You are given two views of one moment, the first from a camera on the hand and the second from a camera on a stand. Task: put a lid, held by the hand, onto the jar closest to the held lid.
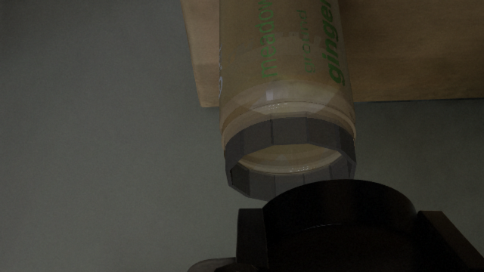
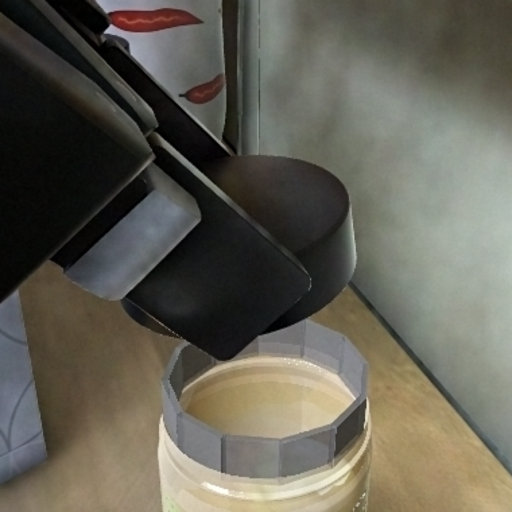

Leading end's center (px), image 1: (334, 226)
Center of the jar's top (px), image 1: (290, 175)
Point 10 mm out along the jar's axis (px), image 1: (292, 203)
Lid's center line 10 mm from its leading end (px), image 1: (337, 255)
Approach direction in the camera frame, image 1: [-0.02, -0.85, 0.53]
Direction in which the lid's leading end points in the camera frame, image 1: [0.00, -0.76, 0.65]
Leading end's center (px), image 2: (238, 265)
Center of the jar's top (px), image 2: (268, 371)
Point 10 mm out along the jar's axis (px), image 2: (268, 331)
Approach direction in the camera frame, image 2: [-0.08, 0.88, 0.46]
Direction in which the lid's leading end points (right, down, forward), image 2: [0.06, 0.84, 0.53]
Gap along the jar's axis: 19.3 mm
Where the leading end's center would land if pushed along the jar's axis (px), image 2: (239, 342)
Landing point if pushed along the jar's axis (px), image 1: (328, 170)

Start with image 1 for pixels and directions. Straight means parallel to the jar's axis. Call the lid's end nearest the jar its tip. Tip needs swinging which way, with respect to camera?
Toward the camera.

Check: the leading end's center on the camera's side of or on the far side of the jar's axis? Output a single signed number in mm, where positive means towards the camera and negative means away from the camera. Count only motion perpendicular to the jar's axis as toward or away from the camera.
+1.3

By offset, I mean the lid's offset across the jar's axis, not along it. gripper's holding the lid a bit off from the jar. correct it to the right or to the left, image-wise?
to the left

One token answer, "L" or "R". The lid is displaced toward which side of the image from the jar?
R

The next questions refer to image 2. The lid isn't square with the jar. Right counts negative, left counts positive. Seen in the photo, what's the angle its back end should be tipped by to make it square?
-8.3°

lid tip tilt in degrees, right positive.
8.3
